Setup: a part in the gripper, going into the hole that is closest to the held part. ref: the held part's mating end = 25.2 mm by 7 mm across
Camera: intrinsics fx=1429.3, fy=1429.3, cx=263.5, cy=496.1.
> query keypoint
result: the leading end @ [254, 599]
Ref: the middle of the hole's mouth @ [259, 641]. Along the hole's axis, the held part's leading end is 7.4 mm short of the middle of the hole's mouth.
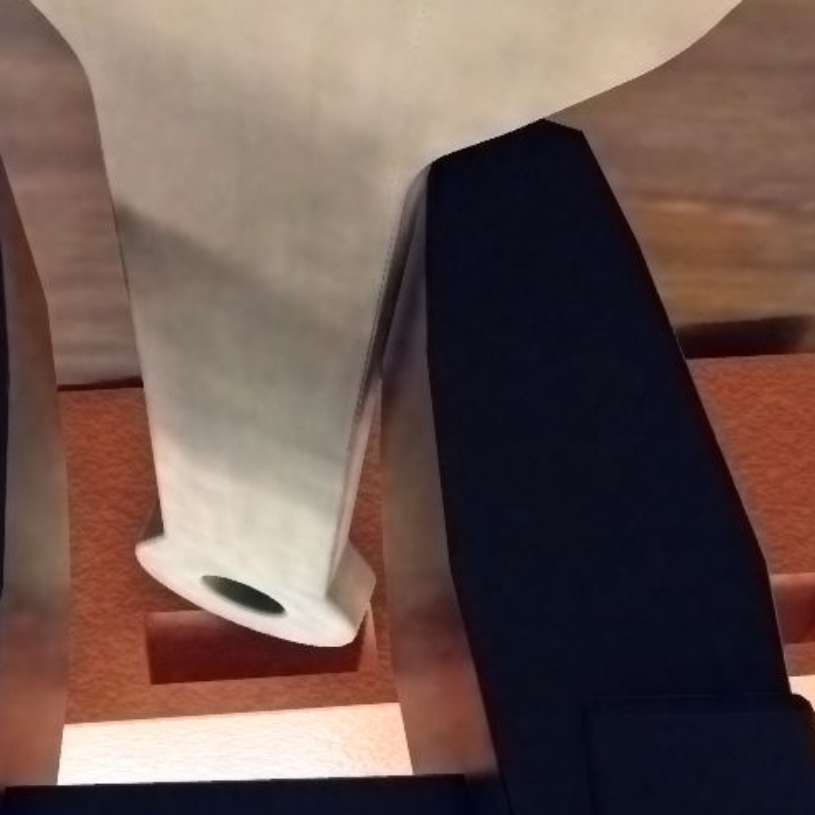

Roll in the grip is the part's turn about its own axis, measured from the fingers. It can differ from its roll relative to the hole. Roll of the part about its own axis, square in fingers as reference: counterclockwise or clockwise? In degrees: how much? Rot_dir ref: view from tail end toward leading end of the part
23° clockwise
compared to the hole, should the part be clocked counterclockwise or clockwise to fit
counterclockwise
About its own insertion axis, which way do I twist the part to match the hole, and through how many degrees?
Counterclockwise, through 26 degrees.
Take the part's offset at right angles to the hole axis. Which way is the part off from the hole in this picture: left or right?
left
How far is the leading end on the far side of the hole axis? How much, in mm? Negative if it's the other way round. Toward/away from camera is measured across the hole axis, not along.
1.7
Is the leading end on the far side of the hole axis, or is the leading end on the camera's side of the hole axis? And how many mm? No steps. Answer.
1.7 mm to the far side
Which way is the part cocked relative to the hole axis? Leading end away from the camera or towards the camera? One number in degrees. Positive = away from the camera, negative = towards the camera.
12
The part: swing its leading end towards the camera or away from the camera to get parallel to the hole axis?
towards
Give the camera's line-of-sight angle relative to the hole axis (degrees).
26
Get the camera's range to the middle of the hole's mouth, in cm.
17.1 cm
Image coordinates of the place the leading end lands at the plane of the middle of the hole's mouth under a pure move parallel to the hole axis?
[253, 628]
